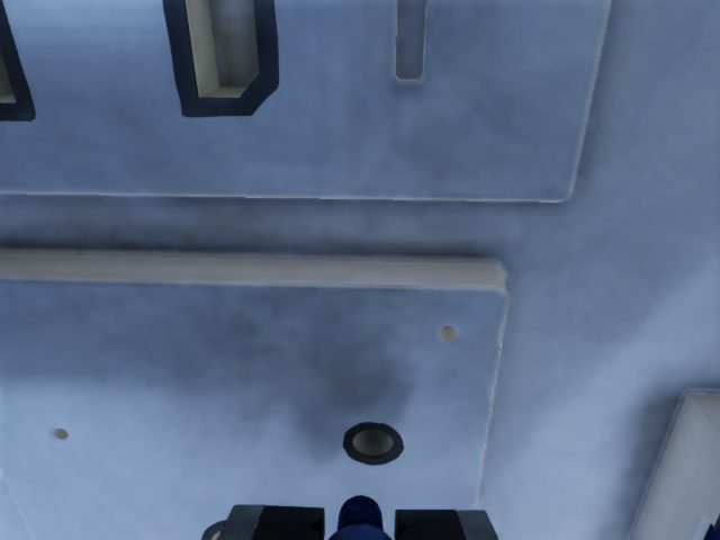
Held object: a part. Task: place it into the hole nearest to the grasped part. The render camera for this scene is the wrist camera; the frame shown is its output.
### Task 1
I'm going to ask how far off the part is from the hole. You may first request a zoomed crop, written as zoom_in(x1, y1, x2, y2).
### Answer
zoom_in(270, 360, 450, 540)
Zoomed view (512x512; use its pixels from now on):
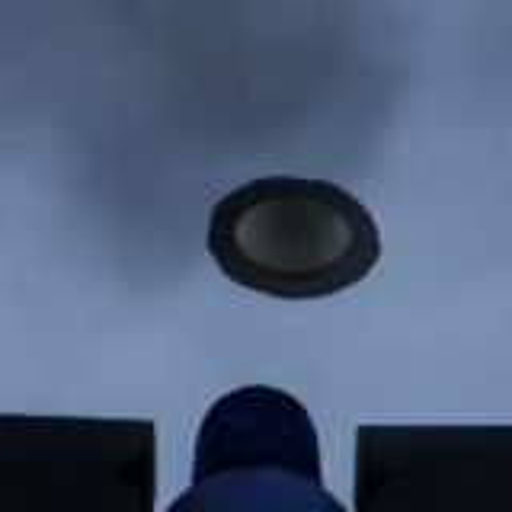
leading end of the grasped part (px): (257, 444)
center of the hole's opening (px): (292, 240)
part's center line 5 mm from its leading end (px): (255, 474)
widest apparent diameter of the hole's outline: 117 px
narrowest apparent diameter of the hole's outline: 85 px
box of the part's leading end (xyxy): [196, 380, 319, 509]
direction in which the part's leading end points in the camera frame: [0.03, 0.09, 1.00]
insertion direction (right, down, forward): [0.05, -0.46, 0.88]
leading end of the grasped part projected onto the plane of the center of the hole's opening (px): (265, 279)
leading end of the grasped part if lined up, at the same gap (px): (287, 403)
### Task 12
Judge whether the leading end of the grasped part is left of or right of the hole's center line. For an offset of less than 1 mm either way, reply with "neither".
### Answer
left
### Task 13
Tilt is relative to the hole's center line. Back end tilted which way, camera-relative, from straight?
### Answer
Toward the camera.
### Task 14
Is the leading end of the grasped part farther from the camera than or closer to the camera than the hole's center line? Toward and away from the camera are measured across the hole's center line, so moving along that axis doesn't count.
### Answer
farther
